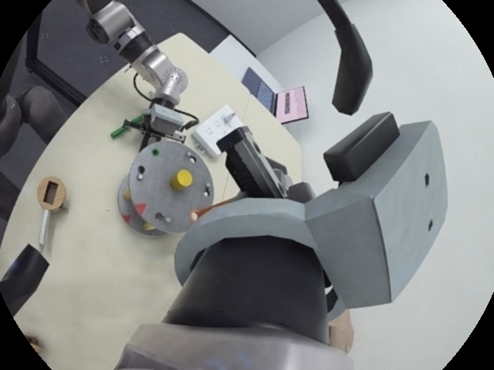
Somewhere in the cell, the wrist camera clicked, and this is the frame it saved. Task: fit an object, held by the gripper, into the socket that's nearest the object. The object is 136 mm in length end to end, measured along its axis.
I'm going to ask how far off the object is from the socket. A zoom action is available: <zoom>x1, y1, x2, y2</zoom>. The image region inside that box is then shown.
<zoom>160, 180, 260, 280</zoom>
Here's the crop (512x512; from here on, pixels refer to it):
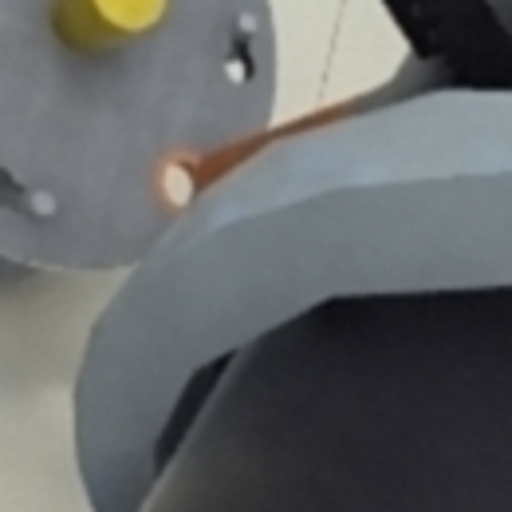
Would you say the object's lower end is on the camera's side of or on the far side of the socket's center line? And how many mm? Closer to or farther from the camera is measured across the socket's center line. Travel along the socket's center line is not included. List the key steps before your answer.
Leading end at (208,177), socket at (183,183)
Gap along the axis ≈ 19.6 mm
Pushed straight in, it lands at (171,188)
Its miss has a component of 13.2 px towards the camera
Scale that way ≈ 3.04 px/mm
Offset = 13.2 / 3.04 = 4.3 mm
Final answer: camera's side, 4.3 mm
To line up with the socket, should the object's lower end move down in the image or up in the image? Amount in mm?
up, 0.4 mm
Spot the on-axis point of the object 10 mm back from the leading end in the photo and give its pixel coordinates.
(228,170)
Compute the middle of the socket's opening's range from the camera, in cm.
26.7 cm
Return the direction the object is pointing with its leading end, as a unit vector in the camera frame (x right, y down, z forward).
[-0.71, 0.30, 0.64]
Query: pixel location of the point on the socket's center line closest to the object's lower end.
(220,172)
